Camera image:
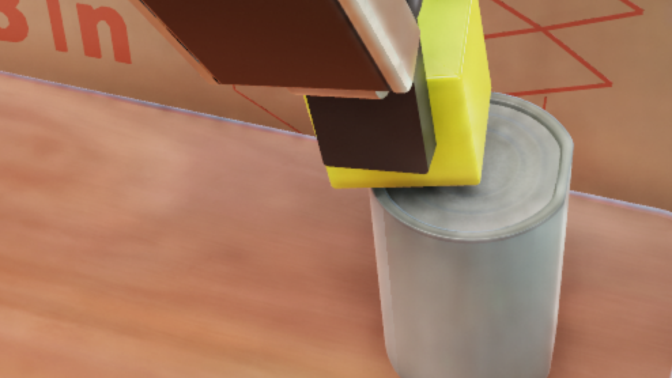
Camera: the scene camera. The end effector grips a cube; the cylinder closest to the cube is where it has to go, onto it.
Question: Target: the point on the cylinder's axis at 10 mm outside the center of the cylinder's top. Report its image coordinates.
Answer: (470, 128)
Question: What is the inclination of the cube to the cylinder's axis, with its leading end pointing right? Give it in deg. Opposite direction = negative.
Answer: +7
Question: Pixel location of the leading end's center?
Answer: (413, 138)
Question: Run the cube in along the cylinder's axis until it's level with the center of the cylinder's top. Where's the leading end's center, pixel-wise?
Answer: (414, 154)
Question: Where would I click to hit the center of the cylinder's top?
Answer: (470, 163)
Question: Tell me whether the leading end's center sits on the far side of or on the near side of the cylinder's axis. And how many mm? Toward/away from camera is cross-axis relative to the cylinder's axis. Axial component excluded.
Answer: Far side, 3 mm
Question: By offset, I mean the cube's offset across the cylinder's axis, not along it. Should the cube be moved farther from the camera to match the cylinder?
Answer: No
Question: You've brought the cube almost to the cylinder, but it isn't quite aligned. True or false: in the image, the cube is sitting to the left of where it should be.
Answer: True
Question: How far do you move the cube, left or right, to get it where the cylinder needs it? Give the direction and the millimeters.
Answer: 12 mm right
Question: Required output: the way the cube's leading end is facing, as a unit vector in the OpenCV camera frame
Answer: [0.27, 0.66, 0.70]
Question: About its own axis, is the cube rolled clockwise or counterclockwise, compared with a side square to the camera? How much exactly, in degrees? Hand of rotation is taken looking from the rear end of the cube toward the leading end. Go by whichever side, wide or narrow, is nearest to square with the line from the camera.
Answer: Clockwise, 16°
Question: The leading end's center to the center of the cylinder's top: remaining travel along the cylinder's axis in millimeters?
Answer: 5 mm
